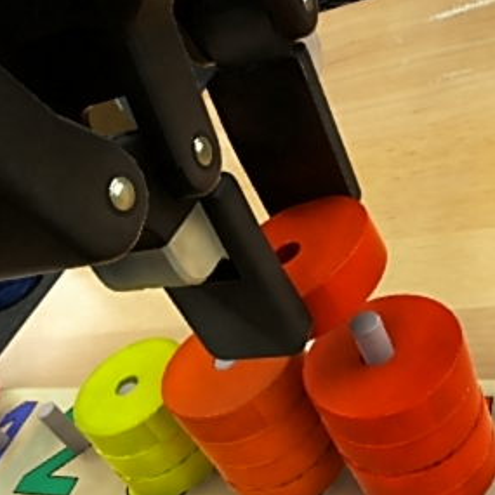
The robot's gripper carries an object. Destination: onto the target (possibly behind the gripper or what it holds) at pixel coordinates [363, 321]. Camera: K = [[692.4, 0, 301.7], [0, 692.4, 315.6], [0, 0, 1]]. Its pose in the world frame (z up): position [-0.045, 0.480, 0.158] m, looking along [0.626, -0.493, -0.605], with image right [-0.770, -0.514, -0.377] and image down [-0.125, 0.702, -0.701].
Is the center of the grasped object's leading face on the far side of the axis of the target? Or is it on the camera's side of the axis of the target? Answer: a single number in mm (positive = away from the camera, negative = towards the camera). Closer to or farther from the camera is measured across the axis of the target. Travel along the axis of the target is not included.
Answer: +6.9
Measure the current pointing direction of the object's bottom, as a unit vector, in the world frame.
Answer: [-0.13, -0.02, -0.99]
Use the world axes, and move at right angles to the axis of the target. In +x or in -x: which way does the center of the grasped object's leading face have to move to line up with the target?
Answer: -x
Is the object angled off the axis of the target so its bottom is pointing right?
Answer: yes
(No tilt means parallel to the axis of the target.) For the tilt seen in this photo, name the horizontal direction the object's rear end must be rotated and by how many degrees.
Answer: Right, 6°
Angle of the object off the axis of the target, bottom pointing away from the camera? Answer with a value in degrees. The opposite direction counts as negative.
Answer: -5
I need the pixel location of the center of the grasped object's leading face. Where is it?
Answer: (308, 287)
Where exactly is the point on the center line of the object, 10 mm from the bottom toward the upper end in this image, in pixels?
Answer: (285, 252)
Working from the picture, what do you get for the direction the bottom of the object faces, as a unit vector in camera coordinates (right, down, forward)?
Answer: [0.48, 0.70, 0.53]
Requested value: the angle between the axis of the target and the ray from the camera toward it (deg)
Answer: 50
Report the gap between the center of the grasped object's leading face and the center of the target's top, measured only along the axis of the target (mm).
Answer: 9.2
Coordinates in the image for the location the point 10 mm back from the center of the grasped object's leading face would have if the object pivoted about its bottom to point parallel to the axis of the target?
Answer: (290, 252)
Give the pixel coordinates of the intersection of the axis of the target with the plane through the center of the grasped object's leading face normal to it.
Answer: (348, 289)
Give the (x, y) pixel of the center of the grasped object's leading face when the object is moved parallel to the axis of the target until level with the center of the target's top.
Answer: (324, 318)
